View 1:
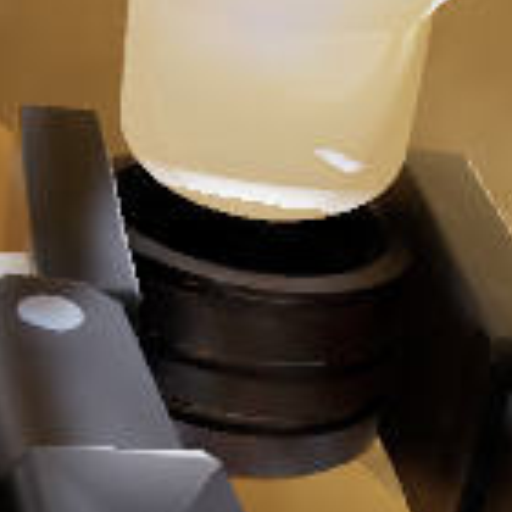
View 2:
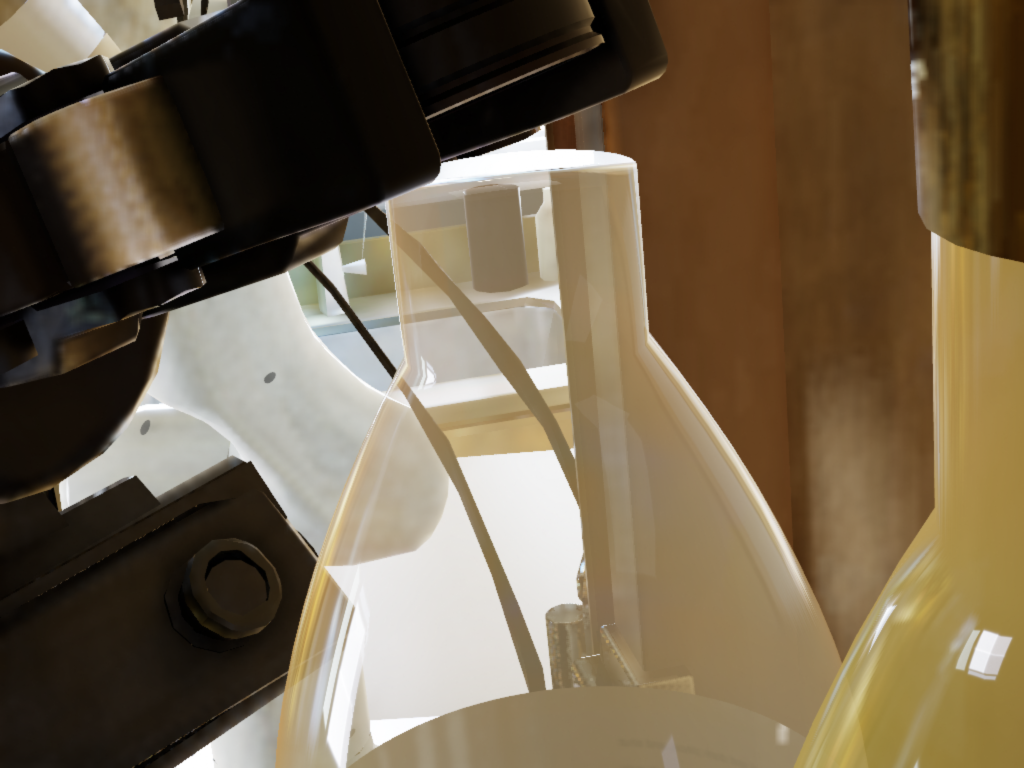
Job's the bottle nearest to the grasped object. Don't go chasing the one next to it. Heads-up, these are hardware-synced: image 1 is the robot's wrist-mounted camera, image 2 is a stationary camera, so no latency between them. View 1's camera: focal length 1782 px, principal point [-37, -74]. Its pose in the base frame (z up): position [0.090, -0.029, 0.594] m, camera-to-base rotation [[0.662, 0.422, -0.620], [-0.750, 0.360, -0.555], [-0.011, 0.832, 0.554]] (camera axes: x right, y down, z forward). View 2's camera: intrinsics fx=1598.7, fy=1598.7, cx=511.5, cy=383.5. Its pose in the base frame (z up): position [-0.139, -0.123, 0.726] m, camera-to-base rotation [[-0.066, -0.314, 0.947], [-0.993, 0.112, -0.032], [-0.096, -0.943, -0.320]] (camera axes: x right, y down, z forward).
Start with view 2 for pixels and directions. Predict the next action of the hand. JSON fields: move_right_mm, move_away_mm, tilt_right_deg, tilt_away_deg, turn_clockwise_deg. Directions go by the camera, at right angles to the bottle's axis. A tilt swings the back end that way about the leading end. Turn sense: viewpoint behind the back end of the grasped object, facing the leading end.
{"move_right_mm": 3.6, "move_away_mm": -2.0, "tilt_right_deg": 17, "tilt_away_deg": -9, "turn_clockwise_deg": 0}
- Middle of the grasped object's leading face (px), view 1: [246, 212]
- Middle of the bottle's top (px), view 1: [262, 122]
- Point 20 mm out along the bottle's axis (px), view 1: [240, 285]
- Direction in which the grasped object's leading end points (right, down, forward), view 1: [0.12, -0.96, -0.26]
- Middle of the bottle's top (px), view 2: [509, 175]
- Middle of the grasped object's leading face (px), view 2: [466, 104]
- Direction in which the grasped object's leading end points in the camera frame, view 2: [0.39, 0.91, 0.15]
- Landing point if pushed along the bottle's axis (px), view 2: [473, 175]
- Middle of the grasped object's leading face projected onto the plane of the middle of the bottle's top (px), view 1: [254, 151]
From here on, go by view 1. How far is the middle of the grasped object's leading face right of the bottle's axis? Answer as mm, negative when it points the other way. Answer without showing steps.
0
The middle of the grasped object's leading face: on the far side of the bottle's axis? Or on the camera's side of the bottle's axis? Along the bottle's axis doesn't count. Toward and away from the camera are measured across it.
Camera's side
